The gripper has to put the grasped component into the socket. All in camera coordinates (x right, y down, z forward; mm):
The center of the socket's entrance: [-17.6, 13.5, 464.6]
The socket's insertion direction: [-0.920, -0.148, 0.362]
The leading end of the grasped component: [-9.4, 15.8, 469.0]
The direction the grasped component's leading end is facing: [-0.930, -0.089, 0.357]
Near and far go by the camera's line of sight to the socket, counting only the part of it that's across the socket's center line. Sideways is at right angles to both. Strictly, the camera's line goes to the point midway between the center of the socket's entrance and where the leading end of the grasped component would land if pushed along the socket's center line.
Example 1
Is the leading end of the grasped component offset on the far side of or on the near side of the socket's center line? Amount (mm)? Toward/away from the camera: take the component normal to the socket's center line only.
7 mm to the far side
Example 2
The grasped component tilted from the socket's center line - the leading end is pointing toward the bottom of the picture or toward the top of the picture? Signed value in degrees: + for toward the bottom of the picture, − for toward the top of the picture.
3
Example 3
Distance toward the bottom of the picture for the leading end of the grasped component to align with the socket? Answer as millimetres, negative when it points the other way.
-1
